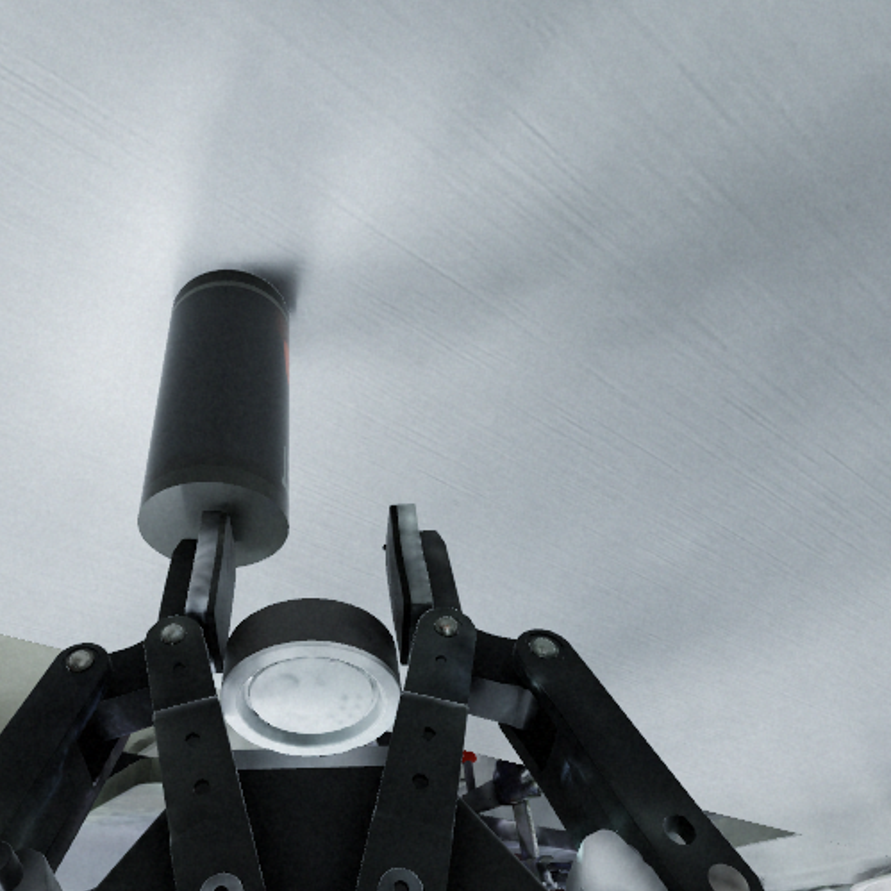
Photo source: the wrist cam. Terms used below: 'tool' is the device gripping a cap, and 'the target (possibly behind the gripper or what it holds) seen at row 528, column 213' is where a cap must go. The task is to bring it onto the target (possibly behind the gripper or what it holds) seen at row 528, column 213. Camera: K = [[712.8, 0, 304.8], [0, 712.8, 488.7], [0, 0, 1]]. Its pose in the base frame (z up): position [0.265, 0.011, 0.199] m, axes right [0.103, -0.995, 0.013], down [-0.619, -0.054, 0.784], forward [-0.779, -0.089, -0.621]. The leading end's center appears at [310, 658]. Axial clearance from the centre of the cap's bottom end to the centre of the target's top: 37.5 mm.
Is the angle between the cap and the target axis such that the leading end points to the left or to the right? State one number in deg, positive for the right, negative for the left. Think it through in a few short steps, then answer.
Leading end at [310, 658]
10 mm back along its center line: [311, 693]
If it were straight, that would be at [311, 699]
The difference has a component of 1.1 px to the left
At about 4.42 px/mm, that's 1.1 / 4.42 = 0.2 mm
Its back end leans asin(0.2 / 10) = 1° that way, so its leading end points to the right
=> 1

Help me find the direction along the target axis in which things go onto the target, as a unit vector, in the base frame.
[0.00, 0.00, -1.00]

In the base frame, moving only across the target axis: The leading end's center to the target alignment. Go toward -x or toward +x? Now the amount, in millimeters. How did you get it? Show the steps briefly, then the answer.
Move to the right ≈ -25.3 mm, along [0.04, -1.00, 0.00]
Move away from the viewer ≈ 1.6 mm, along [-1.00, -0.04, 0.00]
x: -25.3 × 0.04 + 1.6 × -1.0 = -2.6 mm
=> 2.6 mm -x

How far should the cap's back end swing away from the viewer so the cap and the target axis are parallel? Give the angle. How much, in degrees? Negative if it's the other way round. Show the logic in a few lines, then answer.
If it were straight, the cap would be seen about 65° from end-on
It's seen about 51° from end-on
Its back end leans 65 - 51 = 14° toward the viewer, so its leading end points away from the viewer
=> 14

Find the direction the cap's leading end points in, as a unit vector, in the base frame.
[-0.25, -0.03, -0.97]

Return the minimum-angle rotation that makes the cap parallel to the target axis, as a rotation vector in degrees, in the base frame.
[2, -14, 0]
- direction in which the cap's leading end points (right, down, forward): [0.00, -0.60, 0.80]
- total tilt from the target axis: 14°
